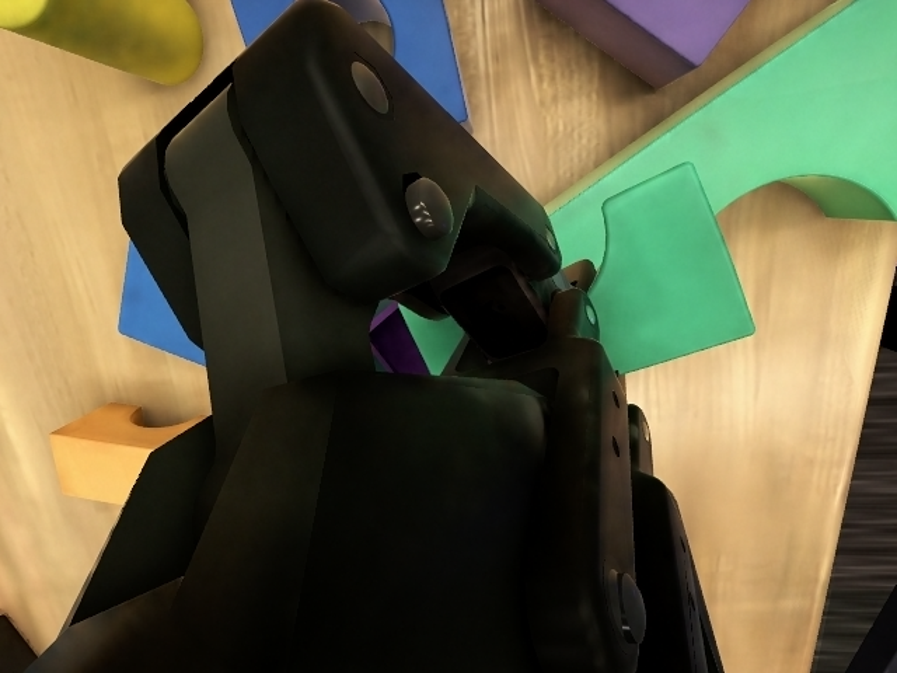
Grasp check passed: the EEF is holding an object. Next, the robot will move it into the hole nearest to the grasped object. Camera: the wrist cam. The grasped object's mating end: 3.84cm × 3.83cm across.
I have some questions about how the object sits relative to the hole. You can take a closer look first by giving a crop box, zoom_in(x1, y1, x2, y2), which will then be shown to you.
zoom_in(270, 10, 810, 550)
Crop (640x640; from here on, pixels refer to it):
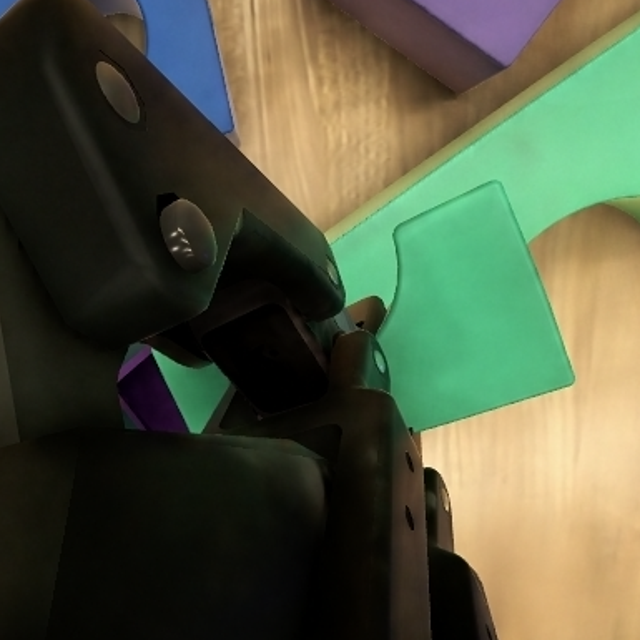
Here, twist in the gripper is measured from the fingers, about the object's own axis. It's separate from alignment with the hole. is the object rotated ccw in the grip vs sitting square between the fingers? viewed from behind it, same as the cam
no
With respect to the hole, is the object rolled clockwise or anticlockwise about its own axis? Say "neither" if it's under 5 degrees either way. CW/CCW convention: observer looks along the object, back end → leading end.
Clockwise
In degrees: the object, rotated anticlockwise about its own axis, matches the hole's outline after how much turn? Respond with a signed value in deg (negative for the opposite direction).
8
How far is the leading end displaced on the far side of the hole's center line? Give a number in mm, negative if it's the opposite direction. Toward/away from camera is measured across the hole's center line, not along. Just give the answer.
-7.6
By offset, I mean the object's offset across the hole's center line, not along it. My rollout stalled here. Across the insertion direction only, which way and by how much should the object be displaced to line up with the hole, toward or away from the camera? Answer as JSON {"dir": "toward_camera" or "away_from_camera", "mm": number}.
{"dir": "away_from_camera", "mm": 7.6}
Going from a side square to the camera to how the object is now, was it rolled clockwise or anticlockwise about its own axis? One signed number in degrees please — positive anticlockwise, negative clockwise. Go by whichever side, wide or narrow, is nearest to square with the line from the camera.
8
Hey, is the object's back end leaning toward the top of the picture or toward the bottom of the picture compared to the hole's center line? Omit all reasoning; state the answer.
Down
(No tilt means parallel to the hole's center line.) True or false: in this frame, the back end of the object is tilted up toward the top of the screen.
False
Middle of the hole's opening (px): (186, 413)
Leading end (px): (209, 396)
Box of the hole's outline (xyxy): [112, 336, 242, 505]
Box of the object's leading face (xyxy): [143, 318, 259, 491]
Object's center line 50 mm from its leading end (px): (396, 323)
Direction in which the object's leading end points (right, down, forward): [-0.83, 0.33, 0.45]
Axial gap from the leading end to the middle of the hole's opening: 13.7 mm
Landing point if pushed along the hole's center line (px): (172, 419)
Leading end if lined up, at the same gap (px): (222, 391)
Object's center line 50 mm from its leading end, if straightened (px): (379, 292)
